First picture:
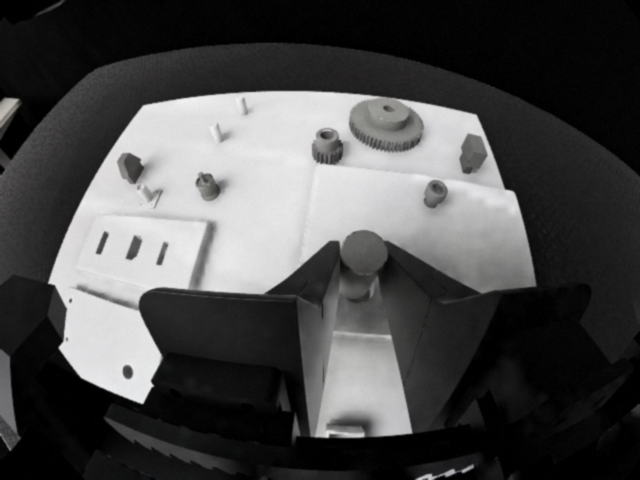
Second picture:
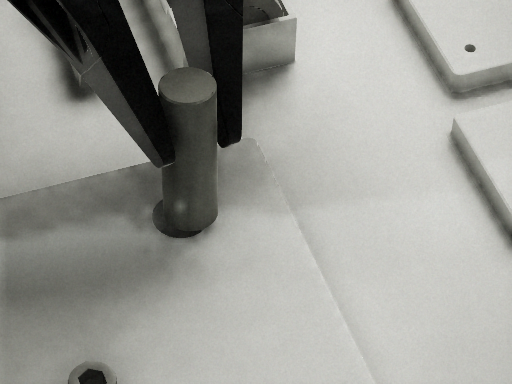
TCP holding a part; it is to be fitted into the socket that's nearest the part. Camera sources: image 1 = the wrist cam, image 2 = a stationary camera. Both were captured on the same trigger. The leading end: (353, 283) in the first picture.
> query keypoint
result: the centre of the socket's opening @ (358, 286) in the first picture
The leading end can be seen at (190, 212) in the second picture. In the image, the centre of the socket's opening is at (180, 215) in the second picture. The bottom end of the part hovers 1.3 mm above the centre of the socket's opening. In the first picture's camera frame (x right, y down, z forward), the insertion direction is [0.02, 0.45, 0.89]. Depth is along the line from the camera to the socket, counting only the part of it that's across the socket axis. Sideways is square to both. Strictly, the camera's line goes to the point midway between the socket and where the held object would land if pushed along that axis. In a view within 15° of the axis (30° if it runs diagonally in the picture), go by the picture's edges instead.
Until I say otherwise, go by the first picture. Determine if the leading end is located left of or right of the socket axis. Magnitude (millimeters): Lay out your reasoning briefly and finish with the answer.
Leading end at (353, 283), socket at (358, 286)
Gap along the axis ≈ 1.3 mm
Pushed straight in, it lands at (353, 284)
Its miss has a component of 5.6 px left
Scale that way ≈ 1.94 px/mm
Offset = 5.6 / 1.94 = 2.9 mm
Answer: left, 2.9 mm
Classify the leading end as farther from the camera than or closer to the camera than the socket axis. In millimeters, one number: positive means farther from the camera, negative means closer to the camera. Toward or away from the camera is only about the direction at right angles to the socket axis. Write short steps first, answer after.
The first picture: leading end at (353, 283), socket at (358, 286)
The second picture: leading end at (190, 212), socket at (180, 215)
Let g be the gap along the axis, d the offset away from the first picture's camera, and s the offset to the right in the first picture
s ≈ -2.9 mm
In the first picture it looks 0.6 mm out along the axis: 0.3 g + 0.95 d + 0.03 s = 0.6
In the second picture it looks 0.8 mm out along the axis: 0.65 g - 0.76 d - 0.04 s = 0.8
Solving: g = 1.4 mm, d = 0.3 mm
Answer: +0.3
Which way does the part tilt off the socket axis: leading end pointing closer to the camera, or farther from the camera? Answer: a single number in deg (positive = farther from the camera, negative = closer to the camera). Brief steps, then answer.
Leading end at (353, 283)
30 mm back along its center line: (358, 267)
If it were straight, that would be at (360, 262)
The difference has a component of 5.6 px closer to the camera
At about 2.29 px/mm, that's 5.6 / 2.29 = 2.4 mm
Its top leans asin(2.4 / 30) = 5° that way, so its leading end points farther from the camera
Answer: +5
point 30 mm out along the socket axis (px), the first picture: (366, 266)
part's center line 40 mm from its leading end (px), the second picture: (188, 110)
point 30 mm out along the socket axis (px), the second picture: (179, 146)
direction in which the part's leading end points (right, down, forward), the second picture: [-0.01, 0.72, 0.69]
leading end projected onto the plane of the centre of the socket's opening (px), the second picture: (190, 215)
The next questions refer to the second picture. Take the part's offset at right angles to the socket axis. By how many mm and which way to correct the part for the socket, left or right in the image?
2.9 mm left
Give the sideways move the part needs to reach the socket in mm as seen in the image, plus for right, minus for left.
-2.9 mm
